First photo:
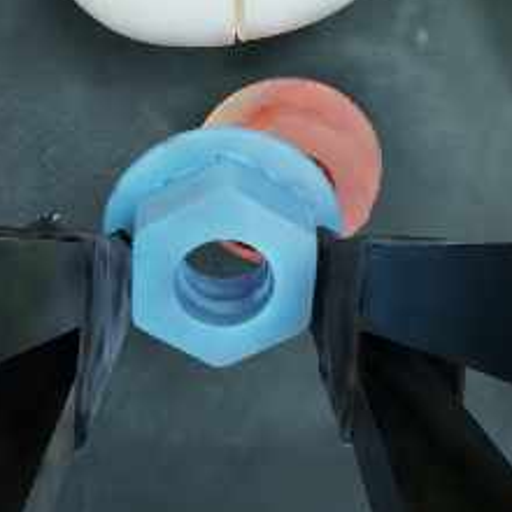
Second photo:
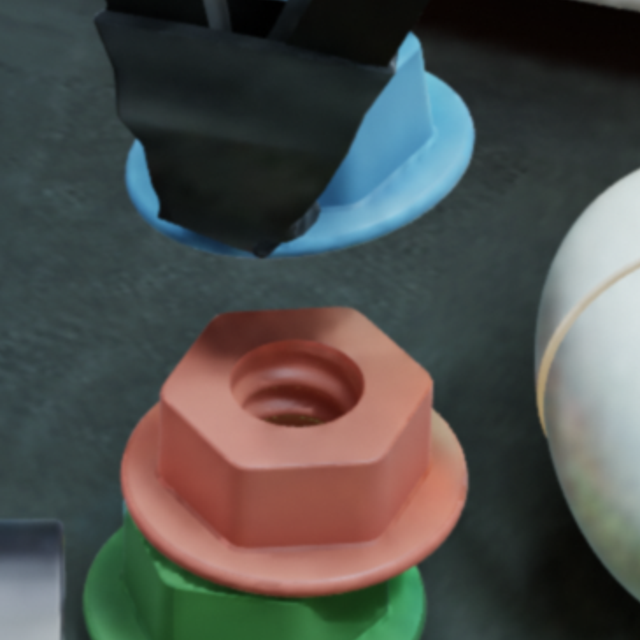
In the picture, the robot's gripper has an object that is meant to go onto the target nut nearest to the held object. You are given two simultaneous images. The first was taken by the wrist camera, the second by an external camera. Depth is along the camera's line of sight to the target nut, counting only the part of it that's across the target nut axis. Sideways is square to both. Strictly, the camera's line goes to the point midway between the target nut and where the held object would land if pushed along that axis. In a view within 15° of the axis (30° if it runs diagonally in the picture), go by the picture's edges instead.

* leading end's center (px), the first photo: (223, 234)
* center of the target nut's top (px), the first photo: (297, 193)
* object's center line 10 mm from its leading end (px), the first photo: (224, 271)
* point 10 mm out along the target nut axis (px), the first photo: (308, 212)
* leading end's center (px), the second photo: (301, 164)
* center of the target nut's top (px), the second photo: (296, 383)
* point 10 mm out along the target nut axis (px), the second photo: (298, 303)
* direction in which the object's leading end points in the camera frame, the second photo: [0.13, 0.84, 0.53]
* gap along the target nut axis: 16.6 mm
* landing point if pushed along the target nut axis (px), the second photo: (297, 296)
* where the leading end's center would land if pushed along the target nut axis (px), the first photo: (215, 199)
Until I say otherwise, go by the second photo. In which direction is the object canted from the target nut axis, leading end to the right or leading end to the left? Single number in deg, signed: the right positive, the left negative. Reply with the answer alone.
9
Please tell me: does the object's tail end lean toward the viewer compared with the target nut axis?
no
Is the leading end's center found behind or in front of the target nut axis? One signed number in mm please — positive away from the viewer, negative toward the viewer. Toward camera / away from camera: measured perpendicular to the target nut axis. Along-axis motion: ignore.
13.5
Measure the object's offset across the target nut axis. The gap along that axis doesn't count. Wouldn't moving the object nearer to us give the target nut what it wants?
Yes
